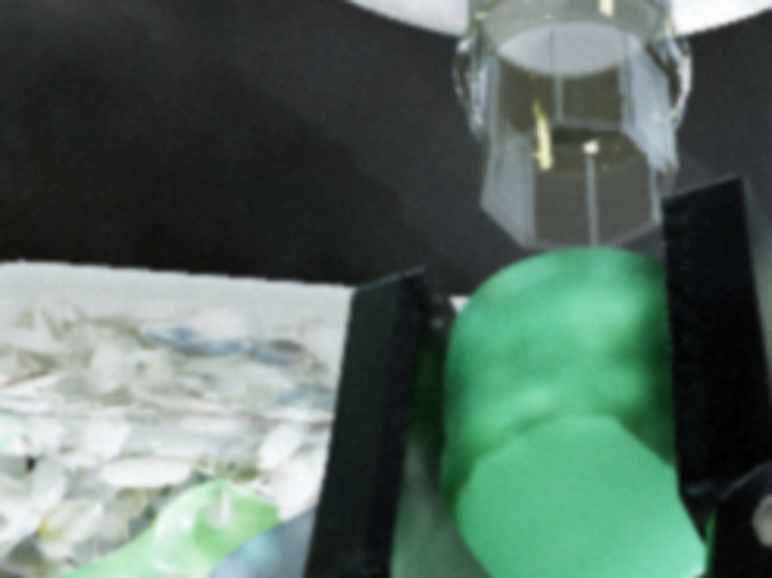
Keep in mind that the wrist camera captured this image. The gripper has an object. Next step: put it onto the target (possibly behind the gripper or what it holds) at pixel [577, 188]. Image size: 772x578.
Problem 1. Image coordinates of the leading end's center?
(587, 352)

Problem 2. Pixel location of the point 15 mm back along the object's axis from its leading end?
(593, 479)

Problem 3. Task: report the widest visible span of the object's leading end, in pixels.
281 px

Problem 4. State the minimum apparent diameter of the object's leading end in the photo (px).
204 px

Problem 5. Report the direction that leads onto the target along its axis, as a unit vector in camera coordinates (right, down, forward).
[0.00, -0.67, 0.74]

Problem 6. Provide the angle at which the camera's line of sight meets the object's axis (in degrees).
44°

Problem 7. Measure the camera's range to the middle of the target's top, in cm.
17.4 cm

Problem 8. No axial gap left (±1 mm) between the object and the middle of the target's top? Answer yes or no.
No

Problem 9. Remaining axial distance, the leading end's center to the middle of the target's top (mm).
25 mm

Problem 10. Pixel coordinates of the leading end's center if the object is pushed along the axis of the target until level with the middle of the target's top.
(579, 163)

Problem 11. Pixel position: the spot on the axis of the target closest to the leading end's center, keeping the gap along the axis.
(586, 378)

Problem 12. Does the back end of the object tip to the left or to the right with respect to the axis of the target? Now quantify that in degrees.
0°

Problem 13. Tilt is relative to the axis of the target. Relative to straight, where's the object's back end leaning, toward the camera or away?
It's leaning toward the camera.

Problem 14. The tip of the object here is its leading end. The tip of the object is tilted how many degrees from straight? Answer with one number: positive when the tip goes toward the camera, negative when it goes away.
-6°

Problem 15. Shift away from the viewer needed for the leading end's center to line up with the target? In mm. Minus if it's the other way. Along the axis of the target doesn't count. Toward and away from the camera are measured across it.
4

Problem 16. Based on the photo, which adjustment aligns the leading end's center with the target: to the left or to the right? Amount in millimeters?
0 mm

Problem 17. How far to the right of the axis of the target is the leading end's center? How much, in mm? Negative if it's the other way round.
0

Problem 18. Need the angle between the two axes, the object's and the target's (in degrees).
6°
